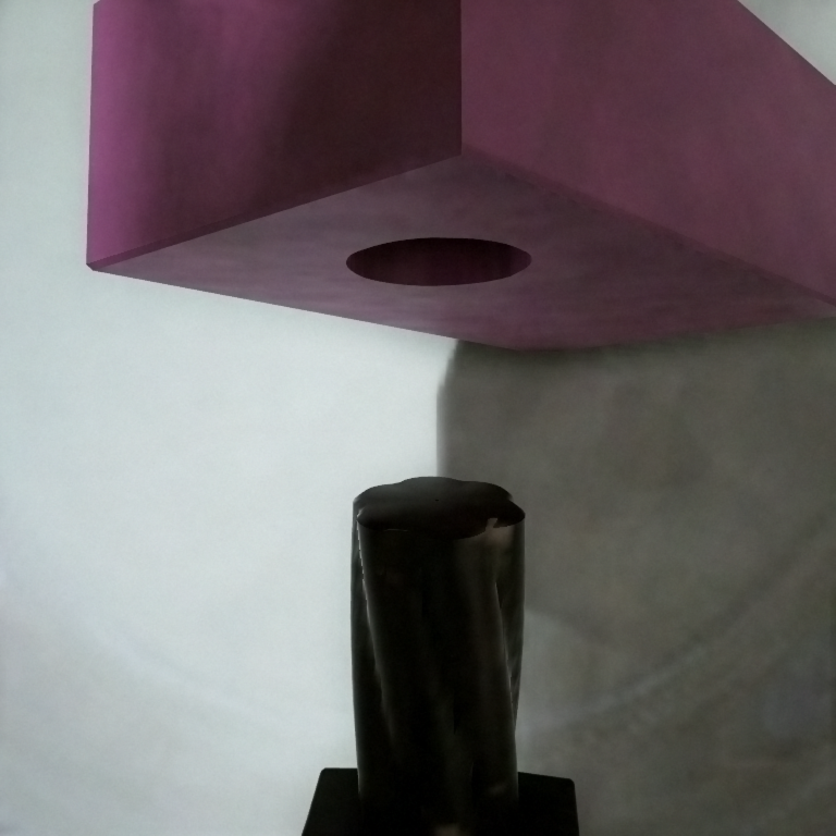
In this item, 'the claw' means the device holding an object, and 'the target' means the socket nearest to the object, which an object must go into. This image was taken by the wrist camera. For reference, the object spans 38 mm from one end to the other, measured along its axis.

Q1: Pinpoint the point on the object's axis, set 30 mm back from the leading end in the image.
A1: (439, 811)
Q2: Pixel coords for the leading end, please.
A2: (436, 500)
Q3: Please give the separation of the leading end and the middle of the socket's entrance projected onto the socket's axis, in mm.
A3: 21.0 mm
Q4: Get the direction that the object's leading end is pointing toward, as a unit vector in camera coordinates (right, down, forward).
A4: [-0.01, -0.97, -0.22]
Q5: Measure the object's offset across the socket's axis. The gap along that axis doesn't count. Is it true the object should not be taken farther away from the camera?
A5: No
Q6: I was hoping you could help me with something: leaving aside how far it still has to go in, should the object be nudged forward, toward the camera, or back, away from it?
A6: back
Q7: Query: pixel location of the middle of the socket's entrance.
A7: (438, 264)
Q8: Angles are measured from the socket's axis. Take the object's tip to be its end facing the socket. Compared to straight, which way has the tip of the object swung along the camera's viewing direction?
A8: Toward the camera
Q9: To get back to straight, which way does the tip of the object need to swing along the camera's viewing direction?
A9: Away from the camera
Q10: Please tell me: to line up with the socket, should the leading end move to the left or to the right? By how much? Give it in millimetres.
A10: Right, 0.2 mm
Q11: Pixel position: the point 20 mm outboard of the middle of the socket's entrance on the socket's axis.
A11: (438, 488)
